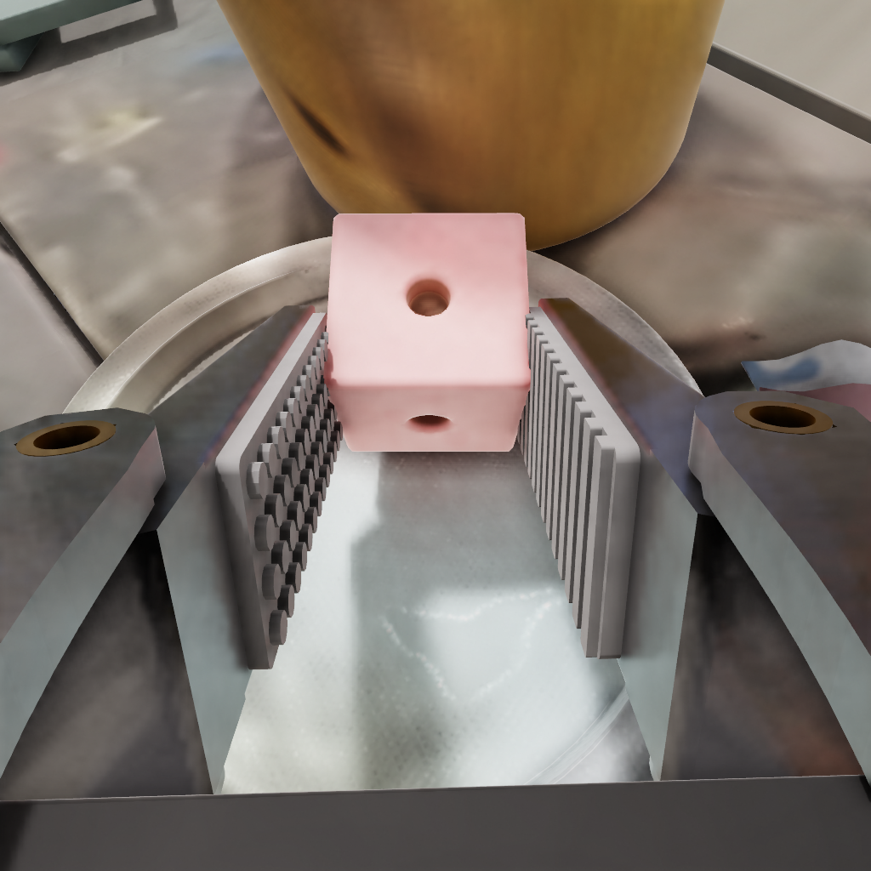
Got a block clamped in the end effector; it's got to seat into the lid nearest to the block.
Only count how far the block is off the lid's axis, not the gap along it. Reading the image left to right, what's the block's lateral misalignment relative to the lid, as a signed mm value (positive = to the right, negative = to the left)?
+18.5 mm
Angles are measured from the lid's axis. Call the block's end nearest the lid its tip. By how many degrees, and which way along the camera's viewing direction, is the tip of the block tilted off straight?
11° away from the camera
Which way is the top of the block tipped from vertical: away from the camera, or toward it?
toward
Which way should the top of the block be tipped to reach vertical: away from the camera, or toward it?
away
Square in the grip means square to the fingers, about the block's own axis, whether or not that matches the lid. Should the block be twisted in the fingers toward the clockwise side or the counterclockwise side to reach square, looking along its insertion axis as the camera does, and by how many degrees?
the counterclockwise side, 2 degrees
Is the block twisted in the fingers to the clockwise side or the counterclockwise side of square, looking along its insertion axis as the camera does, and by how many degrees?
the clockwise side, 2 degrees
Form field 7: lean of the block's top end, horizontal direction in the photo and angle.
Right, 2°
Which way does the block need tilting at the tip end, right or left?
Right
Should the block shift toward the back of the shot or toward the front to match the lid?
Toward the front
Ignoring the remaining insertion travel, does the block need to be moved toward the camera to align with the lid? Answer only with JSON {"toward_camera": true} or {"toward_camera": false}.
{"toward_camera": true}
